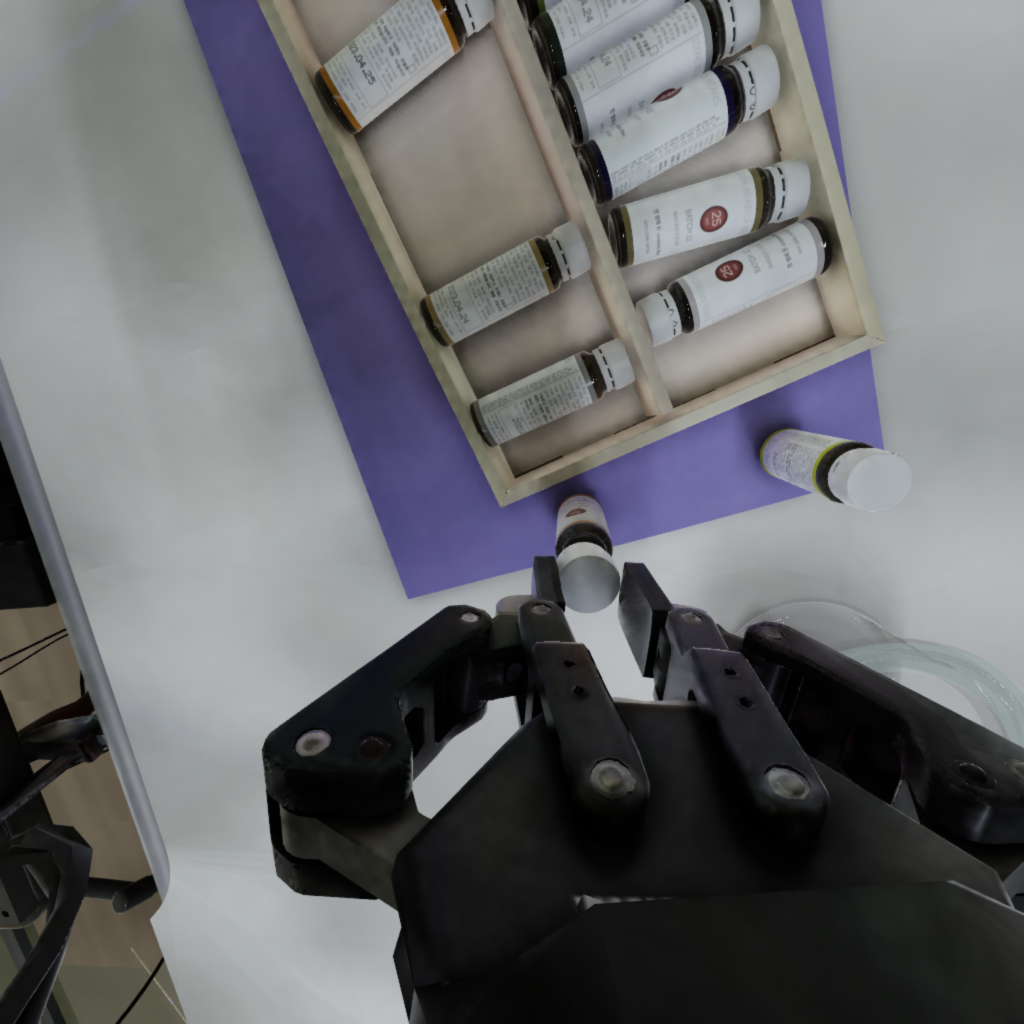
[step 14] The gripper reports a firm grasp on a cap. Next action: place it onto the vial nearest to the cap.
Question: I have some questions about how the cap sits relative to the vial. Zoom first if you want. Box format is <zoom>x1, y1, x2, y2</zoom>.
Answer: <zoom>520, 450, 660, 590</zoom>
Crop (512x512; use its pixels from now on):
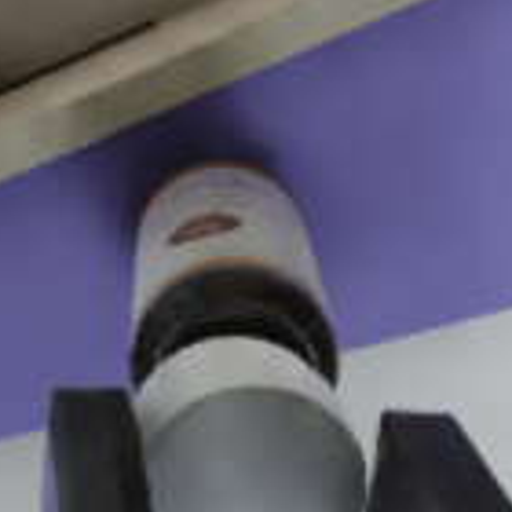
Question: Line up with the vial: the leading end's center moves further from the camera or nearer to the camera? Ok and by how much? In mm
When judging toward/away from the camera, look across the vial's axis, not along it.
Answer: 3.8 mm further
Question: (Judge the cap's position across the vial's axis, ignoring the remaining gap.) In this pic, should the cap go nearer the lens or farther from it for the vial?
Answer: Farther
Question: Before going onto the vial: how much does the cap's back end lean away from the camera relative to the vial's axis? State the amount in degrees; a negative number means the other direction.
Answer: 3
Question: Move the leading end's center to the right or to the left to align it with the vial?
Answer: right
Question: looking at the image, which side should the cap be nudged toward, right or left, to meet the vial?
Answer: right
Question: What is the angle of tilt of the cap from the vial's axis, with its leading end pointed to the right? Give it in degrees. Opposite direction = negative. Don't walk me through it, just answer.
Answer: -6
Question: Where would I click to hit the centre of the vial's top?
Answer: (237, 395)
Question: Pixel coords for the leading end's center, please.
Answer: (230, 435)
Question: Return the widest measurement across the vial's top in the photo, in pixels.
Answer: 169
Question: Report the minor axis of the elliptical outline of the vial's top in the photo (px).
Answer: 155
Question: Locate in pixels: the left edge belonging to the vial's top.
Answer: (153, 402)
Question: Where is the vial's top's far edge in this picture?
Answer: (244, 473)
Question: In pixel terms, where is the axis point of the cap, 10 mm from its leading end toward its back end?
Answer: (245, 478)
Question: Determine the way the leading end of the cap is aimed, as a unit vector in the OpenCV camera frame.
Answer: [0.01, -0.28, 0.96]
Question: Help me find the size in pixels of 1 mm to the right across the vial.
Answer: 9.2
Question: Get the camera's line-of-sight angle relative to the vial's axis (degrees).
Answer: 20
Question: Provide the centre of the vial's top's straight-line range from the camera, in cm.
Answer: 19.9 cm
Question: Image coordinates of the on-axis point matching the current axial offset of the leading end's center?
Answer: (244, 470)
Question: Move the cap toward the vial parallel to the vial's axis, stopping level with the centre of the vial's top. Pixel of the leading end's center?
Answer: (224, 363)
